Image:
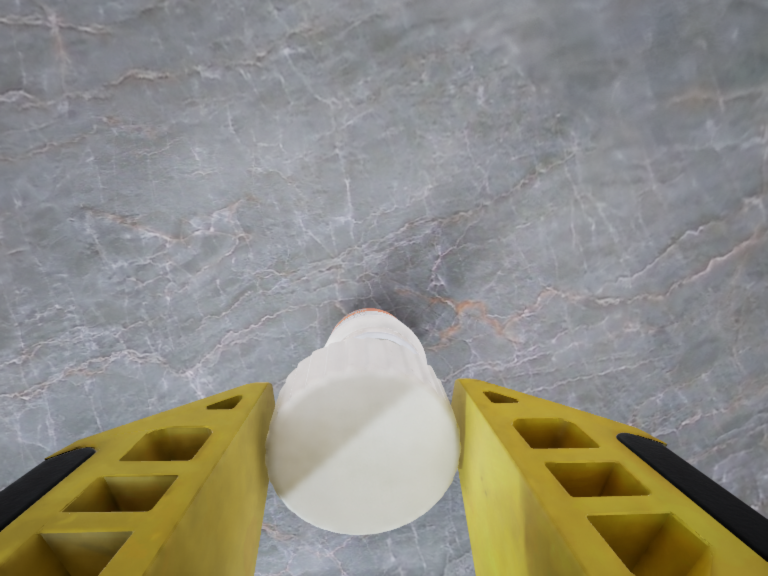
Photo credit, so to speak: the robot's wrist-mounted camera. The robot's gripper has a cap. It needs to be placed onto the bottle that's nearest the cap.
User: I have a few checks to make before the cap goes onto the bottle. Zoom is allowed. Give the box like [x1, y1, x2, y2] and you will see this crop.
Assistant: [180, 240, 500, 560]
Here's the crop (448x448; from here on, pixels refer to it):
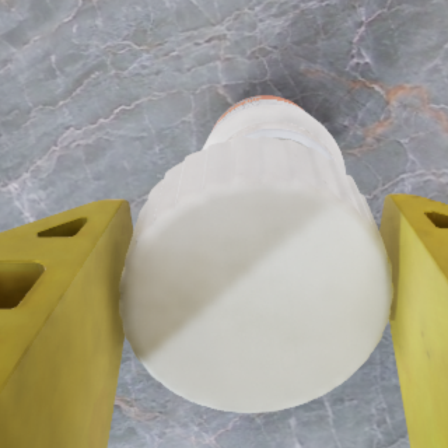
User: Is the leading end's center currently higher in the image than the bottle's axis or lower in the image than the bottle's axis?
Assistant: Higher
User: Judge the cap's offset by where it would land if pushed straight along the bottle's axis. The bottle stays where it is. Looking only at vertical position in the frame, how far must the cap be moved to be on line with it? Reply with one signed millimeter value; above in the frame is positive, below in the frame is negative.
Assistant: -2 mm
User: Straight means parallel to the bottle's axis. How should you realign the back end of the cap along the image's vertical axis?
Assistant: Tilt it up
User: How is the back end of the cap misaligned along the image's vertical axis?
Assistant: Tilted down
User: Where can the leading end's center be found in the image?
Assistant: (256, 248)
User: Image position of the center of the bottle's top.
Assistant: (275, 199)
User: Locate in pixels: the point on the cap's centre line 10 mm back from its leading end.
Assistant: (257, 284)
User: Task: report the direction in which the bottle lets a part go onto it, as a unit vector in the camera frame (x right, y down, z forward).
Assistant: [-0.06, 0.00, 1.00]
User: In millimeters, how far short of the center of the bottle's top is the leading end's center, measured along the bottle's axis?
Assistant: Can't tell exactly from nearly end-on: roughly 34 to 49 mm. A look from the side would settle it.
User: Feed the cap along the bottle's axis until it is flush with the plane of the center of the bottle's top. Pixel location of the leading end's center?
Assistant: (255, 193)
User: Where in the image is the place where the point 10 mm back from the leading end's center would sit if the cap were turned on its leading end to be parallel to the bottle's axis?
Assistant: (256, 268)
